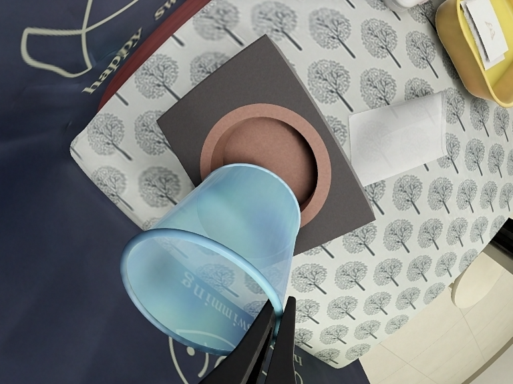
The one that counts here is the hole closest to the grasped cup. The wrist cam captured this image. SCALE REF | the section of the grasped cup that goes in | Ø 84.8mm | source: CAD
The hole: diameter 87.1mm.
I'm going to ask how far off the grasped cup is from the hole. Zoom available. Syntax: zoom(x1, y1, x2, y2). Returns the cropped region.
zoom(130, 40, 450, 360)
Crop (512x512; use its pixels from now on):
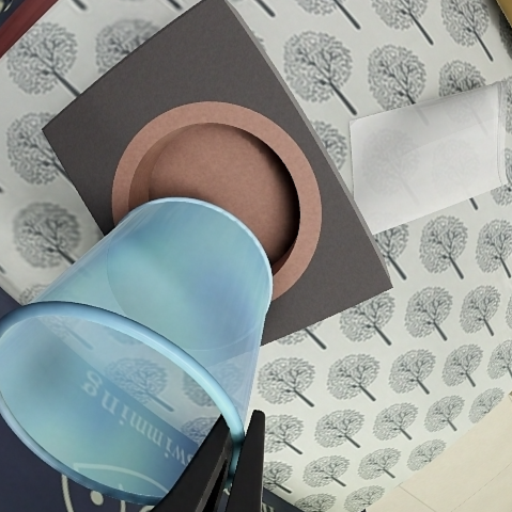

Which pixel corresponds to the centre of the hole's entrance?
(209, 213)

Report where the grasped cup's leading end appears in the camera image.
(185, 279)

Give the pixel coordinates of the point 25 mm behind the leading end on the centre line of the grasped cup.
(170, 306)

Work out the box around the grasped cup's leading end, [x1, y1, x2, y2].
[106, 196, 272, 348]

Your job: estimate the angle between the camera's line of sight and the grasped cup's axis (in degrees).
33

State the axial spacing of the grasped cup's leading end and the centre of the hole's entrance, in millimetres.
11.3

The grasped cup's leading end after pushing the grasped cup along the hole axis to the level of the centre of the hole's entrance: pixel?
(192, 271)

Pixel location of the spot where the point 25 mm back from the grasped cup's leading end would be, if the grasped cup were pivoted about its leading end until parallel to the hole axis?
(166, 300)

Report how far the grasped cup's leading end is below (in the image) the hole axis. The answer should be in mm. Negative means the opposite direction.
31.1

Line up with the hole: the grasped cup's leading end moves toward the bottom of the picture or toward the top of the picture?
Up

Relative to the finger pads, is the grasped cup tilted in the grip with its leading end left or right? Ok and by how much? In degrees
3° left

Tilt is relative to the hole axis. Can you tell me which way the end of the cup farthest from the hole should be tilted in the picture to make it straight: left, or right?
Left

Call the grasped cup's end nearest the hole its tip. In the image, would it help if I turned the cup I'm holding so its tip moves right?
Yes

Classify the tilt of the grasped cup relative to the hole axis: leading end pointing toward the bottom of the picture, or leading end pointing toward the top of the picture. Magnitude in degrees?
7° up

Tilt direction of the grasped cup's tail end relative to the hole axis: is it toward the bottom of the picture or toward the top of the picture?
Down
